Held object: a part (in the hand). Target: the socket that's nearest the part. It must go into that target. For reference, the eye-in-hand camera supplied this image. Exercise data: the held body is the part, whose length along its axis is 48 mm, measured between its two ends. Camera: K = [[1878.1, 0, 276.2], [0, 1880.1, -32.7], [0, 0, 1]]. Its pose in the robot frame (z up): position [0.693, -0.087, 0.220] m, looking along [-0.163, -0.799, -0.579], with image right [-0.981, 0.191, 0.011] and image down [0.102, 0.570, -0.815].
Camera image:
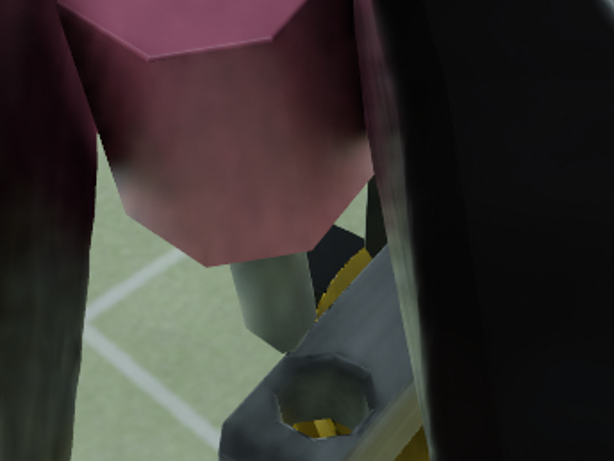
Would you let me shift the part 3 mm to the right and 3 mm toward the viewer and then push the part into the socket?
Not yet. Tilt the part's back end 5.9° to the right and 18.0° away from the viewer, pivoting on its leading end. Then make that move, and push it straight in.

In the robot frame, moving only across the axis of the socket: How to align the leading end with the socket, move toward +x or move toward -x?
-x

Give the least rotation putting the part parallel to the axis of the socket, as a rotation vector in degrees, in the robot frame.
[16, -10, 0]

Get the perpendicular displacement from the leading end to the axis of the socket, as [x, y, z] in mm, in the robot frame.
[-1.9, 3.6, 0.0]

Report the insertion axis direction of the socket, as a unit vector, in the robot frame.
[0.00, 0.00, -1.00]
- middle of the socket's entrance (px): [322, 395]
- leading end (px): [286, 340]
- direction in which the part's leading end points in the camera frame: [0.10, 0.60, 0.80]
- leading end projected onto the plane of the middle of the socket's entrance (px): [286, 361]
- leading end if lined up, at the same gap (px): [323, 374]
